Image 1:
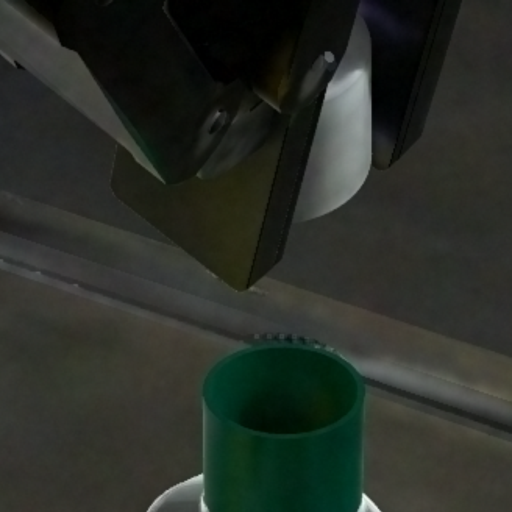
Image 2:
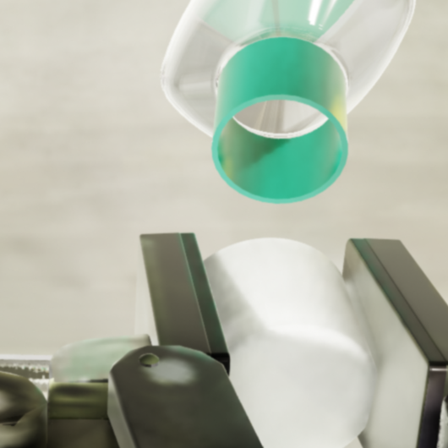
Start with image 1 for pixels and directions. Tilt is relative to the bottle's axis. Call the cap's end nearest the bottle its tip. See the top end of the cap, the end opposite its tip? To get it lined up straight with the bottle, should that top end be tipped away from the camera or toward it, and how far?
Away from the camera, 12.4 degrees.

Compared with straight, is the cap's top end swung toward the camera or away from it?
The top end is swung toward the camera.

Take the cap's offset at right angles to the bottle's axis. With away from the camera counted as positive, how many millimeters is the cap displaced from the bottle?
2.8 mm

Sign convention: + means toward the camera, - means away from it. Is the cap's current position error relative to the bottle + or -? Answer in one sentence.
The error is -.

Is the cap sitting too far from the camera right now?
Yes

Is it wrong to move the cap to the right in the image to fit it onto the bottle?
No

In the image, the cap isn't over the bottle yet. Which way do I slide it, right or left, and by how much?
Right, 1.3 mm
